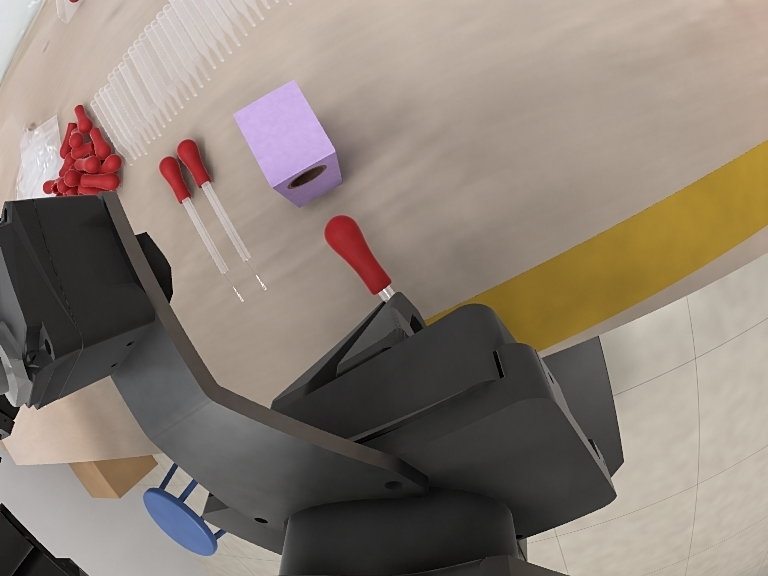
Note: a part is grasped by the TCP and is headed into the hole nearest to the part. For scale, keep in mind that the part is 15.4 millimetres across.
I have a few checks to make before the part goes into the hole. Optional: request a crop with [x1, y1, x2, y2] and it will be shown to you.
[220, 110, 420, 310]
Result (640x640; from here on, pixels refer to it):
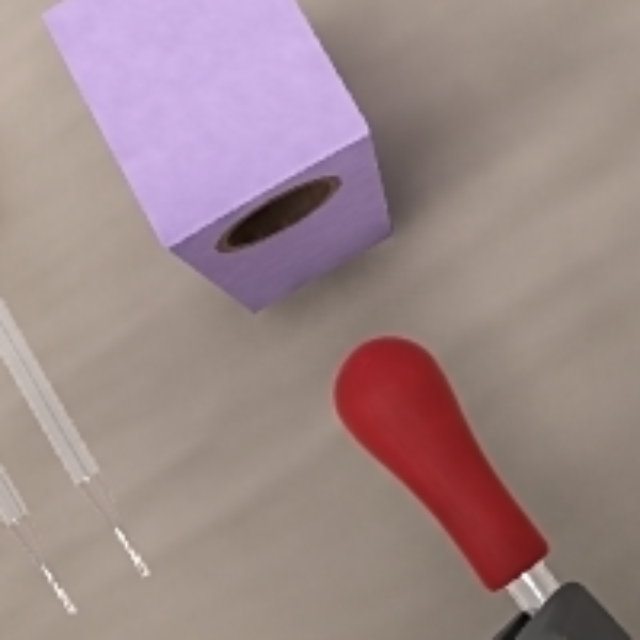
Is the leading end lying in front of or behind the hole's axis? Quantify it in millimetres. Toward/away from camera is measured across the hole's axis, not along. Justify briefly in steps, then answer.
Leading end at (356, 347), hole at (278, 214)
Gap along the axis ≈ 21.3 mm
Pushed straight in, it lands at (281, 214)
Its miss has a component of 0.7 px away from the viewer
Scale that way ≈ 1.76 px/mm
Offset = 0.7 / 1.76 = 0.4 mm
Answer: behind, 0.4 mm
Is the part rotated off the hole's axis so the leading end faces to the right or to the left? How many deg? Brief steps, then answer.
Leading end at (356, 347)
30 mm back along its center line: (488, 525)
If it were straight, that would be at (465, 540)
The difference has a component of 27.0 px to the right
At about 7.4 px/mm, that's 27.0 / 7.4 = 3.6 mm
Its back end leans asin(3.6 / 30) = 7° that way, so its leading end points to the left
Answer: left, 7 deg
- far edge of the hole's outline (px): (285, 226)
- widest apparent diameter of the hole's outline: 119 px
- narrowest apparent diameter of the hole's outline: 29 px
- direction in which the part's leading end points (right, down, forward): [-0.59, -0.80, -0.12]
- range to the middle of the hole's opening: 16.5 cm
